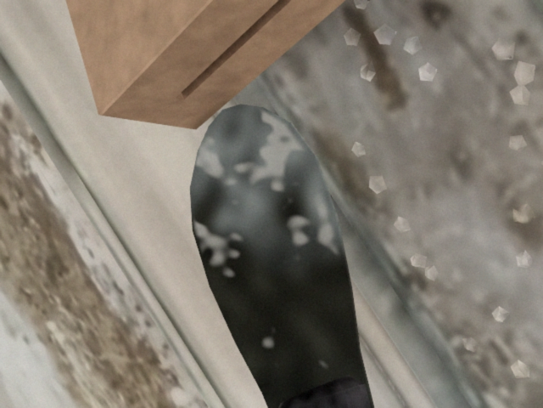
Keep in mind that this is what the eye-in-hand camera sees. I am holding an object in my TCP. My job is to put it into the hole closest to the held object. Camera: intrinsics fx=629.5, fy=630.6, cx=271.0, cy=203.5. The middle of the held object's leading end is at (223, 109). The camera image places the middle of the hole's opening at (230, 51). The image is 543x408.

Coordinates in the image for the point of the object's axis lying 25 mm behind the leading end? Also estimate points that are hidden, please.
(248, 185)
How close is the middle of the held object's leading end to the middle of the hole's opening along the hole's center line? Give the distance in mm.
3.2 mm
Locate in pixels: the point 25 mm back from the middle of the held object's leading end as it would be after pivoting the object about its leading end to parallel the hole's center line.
(252, 188)
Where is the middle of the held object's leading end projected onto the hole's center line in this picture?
(234, 61)
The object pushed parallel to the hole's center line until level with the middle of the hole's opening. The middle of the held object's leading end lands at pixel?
(220, 100)
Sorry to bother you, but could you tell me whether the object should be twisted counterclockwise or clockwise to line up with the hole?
Counterclockwise
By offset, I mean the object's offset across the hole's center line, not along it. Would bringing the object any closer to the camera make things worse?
No
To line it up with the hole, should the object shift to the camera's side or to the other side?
the camera's side
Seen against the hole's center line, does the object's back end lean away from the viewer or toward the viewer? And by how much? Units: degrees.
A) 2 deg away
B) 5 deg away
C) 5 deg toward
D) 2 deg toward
C
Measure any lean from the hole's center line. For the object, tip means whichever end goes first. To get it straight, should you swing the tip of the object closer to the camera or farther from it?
closer
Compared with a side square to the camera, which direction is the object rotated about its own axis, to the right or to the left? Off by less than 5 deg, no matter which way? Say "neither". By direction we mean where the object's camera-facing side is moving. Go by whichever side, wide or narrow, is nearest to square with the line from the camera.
left
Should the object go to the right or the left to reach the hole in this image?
The right
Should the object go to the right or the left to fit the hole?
It should go to the right.
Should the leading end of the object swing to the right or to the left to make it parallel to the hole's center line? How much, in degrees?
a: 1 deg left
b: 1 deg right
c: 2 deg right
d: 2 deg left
d
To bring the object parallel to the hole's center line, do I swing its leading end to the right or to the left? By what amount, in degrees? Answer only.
2 deg left
